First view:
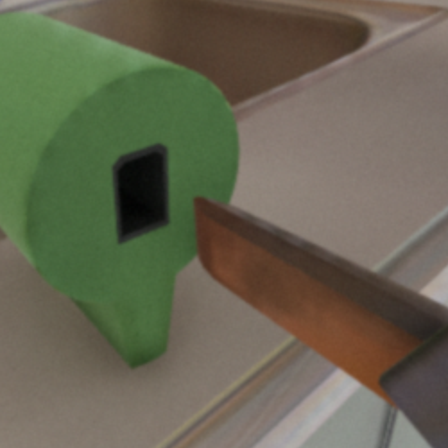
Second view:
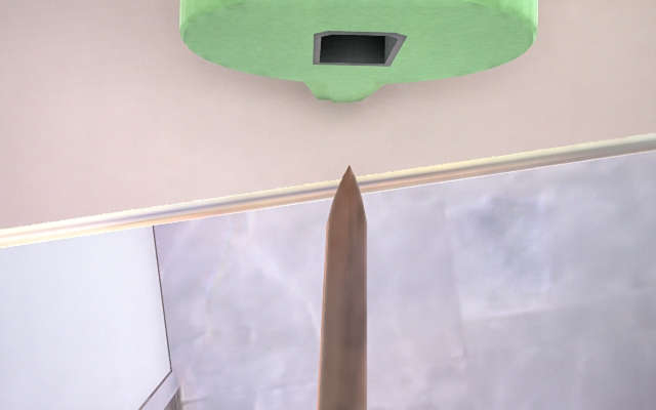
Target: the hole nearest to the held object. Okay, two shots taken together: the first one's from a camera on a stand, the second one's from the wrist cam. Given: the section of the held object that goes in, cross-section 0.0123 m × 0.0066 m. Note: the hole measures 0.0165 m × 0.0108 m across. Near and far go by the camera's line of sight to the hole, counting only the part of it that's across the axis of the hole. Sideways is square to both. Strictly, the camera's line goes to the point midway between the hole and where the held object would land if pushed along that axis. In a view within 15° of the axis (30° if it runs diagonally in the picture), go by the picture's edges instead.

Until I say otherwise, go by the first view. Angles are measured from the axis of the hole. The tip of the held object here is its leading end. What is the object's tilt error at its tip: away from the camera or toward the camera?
The tip is off by 4.8° away from the camera.

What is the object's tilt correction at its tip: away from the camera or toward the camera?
The tip needs 4.8° toward the camera.

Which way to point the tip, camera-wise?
Toward the camera.

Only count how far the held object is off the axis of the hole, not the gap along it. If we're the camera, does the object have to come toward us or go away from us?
away from us

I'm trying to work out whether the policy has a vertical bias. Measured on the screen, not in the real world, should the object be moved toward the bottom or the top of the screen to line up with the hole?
Bottom

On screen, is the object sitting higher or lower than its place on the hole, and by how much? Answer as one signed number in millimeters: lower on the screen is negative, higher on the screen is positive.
+1 mm

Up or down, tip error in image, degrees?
Down 3.2°
